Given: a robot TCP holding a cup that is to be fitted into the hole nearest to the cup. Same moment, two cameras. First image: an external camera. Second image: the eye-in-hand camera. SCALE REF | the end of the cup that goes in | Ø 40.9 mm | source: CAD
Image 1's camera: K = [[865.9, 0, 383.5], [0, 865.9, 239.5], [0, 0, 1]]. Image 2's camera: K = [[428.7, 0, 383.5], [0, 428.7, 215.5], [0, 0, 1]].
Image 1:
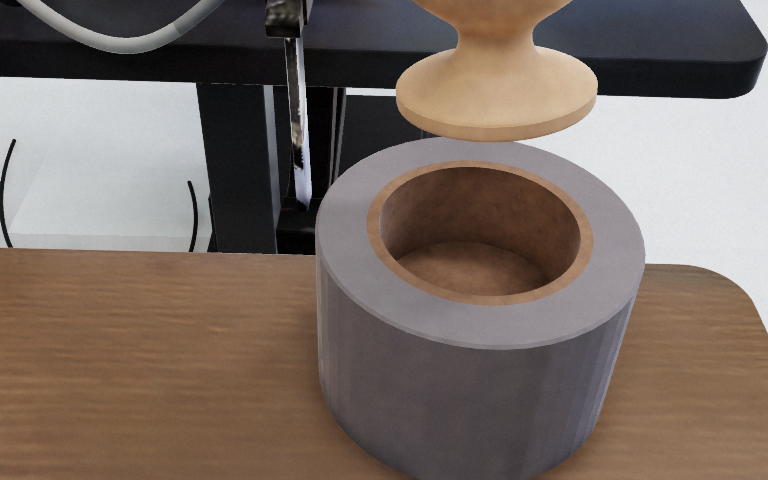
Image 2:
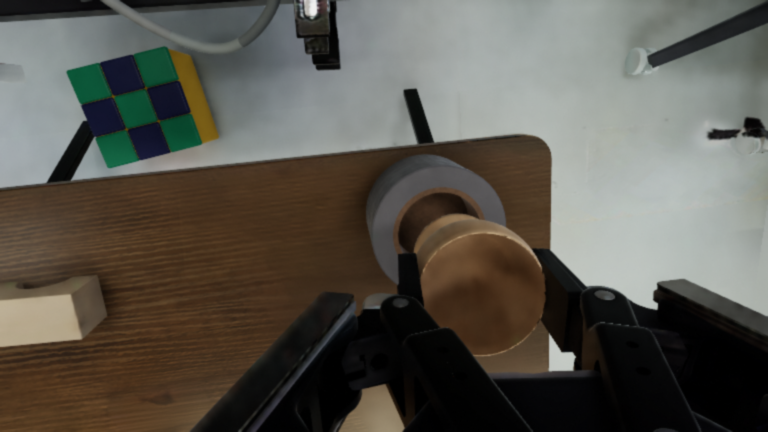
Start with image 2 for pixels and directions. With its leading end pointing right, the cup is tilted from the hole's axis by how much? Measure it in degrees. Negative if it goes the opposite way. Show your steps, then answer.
Leading end at (455, 255)
50 mm back along its center line: (477, 288)
If it were straight, that would be at (492, 302)
The difference has a component of 15.2 px left
At about 2.66 px/mm, that's 15.2 / 2.66 = 5.7 mm
Its back end leans asin(5.7 / 50) = 7° that way, so its leading end points right
Answer: 7

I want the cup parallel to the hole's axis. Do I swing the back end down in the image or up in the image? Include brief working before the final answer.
Leading end at (455, 255)
50 mm back along its center line: (477, 288)
If it were straight, that would be at (492, 302)
The difference has a component of 14.3 px up in the image
At about 2.52 px/mm, that's 14.3 / 2.52 = 5.7 mm
Its back end leans asin(5.7 / 50) = 7° that way, so its leading end points down in the image
Answer: down

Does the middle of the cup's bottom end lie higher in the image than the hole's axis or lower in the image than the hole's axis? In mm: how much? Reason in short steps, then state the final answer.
Leading end at (455, 255), hole at (440, 233)
Gap along the axis ≈ 34.3 mm
Pushed straight in, it lands at (439, 234)
Its miss has a component of 0.2 px down in the image
Scale that way ≈ 1.72 px/mm
Offset = 0.2 / 1.72 = 0.1 mm
Answer: lower, 0.1 mm

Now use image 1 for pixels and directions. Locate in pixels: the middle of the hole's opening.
(479, 225)

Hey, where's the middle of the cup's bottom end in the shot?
(495, 98)

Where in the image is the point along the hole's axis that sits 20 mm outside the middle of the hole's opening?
(488, 155)

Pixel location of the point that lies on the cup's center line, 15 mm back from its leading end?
(495, 28)

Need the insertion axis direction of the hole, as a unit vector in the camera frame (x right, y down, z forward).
[-0.03, 0.76, 0.65]

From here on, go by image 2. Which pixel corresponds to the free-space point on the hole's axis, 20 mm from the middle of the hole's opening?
(449, 245)

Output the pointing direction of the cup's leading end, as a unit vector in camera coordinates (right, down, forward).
[0.01, -0.15, 0.99]

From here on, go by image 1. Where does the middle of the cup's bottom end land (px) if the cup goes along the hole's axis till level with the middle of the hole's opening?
(478, 226)
